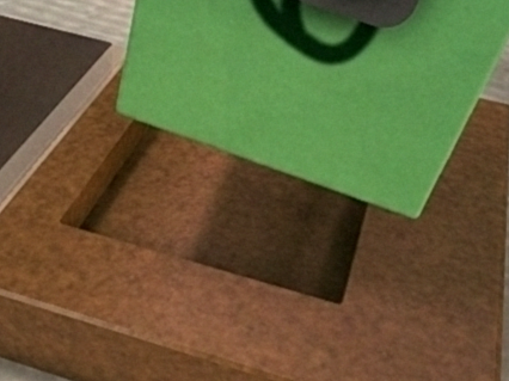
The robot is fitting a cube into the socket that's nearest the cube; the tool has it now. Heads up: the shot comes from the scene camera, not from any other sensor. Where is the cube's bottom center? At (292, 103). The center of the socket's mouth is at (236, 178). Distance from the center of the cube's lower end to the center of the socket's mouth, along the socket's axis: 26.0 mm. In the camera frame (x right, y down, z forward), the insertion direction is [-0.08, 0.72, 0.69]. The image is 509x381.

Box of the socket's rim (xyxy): [58, 85, 384, 305]
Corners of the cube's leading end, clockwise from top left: (202, 18), (431, 95), (416, 222), (113, 114)
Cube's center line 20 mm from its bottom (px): (319, 23)
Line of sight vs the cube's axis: 65°
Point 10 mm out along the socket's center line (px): (241, 147)
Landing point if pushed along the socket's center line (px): (274, 189)
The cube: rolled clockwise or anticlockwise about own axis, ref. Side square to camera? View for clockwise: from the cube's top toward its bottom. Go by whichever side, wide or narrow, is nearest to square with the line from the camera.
Clockwise
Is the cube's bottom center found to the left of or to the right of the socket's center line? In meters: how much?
Right, 0.0104 m
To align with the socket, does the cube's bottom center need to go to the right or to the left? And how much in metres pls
Left, 0.0104 m
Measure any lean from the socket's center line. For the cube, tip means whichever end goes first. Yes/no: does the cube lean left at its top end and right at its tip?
no
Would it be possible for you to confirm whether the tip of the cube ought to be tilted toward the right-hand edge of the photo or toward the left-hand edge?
It ought to be tilted toward the right-hand edge.
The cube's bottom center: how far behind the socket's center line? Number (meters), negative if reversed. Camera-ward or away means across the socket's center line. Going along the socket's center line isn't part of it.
-0.0021
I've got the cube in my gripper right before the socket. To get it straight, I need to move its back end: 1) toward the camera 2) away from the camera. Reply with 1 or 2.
1
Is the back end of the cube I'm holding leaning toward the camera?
No.
